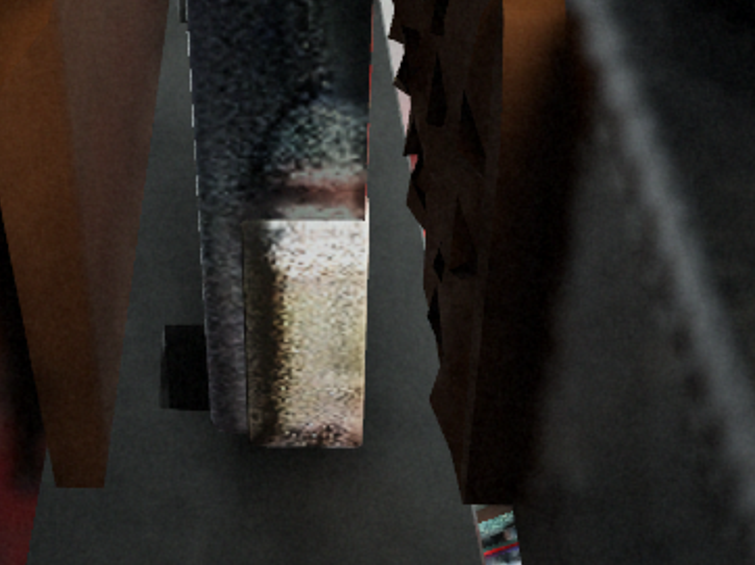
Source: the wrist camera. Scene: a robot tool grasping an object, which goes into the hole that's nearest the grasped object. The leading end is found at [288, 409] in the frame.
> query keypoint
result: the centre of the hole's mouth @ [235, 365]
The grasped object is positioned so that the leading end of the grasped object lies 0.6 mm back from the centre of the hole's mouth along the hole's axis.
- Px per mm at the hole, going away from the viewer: 9.2
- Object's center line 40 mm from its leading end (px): [284, 73]
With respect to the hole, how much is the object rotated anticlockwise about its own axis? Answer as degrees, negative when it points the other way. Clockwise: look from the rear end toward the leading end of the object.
-2.1
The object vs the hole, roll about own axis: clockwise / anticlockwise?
Clockwise
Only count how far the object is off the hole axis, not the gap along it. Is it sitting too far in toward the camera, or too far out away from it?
Too far in toward the camera
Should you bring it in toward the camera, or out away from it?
Out away from it
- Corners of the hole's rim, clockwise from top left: [162, 325], [306, 321], [313, 408], [158, 411]
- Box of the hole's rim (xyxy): [158, 321, 313, 411]
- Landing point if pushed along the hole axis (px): [288, 413]
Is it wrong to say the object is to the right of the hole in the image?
No
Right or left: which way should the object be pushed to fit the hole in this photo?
It should be pushed to the left.
